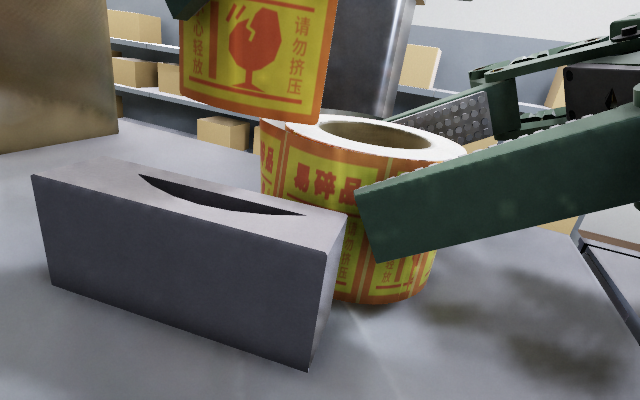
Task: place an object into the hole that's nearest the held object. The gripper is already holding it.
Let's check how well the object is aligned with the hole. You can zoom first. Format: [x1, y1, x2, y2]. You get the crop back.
[0, 0, 310, 310]
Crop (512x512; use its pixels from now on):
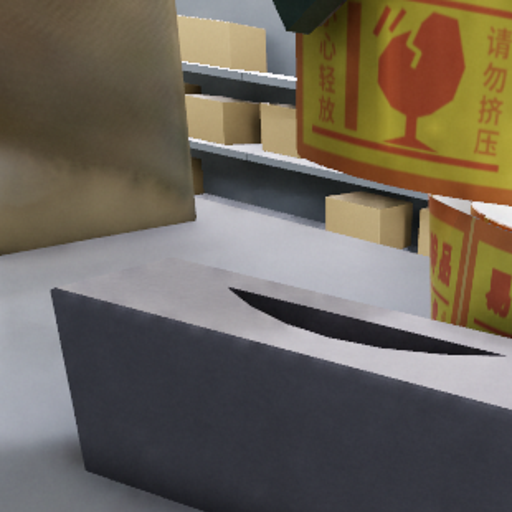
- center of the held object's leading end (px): (397, 183)
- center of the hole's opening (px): (345, 328)
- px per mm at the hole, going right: 6.4
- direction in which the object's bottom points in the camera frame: [-0.16, 0.89, 0.42]
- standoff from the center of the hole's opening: 19 mm
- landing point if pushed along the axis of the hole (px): (393, 274)

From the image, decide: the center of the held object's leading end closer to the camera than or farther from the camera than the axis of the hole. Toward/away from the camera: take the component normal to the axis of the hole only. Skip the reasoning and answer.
farther

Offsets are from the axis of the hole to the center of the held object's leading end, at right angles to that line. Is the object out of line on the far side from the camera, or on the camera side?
On the far side from the camera, 29 mm.

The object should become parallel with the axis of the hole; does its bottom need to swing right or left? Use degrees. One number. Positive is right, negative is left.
1

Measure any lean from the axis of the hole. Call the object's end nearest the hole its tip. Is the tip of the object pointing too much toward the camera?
No

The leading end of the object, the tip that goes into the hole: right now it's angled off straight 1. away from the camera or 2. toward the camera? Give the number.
1

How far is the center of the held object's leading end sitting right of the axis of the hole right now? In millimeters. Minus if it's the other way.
8

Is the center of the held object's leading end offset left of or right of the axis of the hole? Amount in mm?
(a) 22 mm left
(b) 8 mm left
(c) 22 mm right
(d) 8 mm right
d
